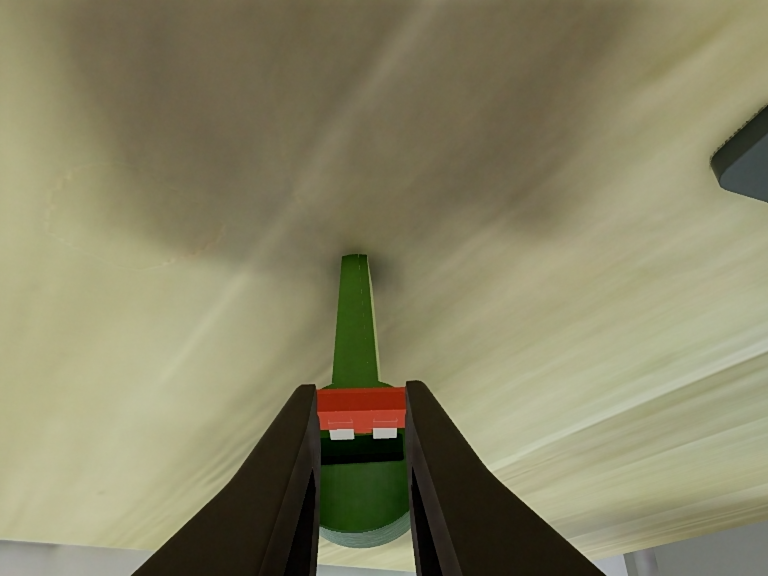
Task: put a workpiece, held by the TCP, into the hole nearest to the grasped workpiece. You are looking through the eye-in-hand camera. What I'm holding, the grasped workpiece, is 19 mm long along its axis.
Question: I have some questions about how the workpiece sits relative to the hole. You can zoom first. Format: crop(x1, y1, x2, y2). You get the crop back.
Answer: crop(260, 310, 490, 540)
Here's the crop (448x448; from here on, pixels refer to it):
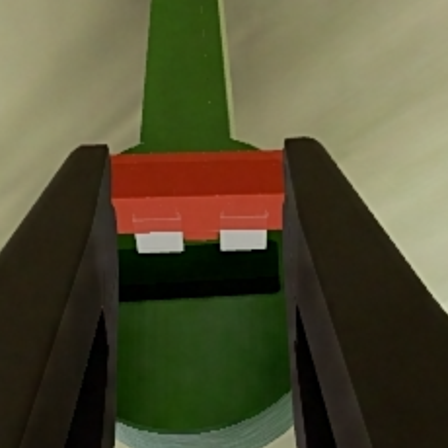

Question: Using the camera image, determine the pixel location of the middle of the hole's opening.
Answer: (185, 271)

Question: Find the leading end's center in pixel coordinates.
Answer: (202, 248)

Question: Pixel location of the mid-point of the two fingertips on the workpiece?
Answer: (198, 190)

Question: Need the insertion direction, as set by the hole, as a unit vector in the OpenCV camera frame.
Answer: [0.08, 0.56, 0.83]

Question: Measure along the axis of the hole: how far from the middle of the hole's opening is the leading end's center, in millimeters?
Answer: 1.1 mm

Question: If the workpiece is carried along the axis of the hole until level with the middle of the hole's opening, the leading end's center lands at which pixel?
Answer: (203, 252)

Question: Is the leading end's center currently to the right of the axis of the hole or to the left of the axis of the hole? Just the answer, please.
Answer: right

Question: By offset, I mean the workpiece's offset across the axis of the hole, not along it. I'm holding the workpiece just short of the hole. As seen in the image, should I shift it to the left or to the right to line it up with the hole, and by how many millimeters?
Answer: To the left, 2.4 mm

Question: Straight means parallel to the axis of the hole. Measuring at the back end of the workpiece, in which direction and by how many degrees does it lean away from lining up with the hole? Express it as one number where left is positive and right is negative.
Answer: -5°

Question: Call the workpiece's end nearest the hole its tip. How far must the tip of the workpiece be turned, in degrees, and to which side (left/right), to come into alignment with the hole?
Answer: 5 degrees, right

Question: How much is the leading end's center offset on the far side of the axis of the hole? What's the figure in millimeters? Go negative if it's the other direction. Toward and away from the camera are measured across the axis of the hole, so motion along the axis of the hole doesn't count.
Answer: 1.4
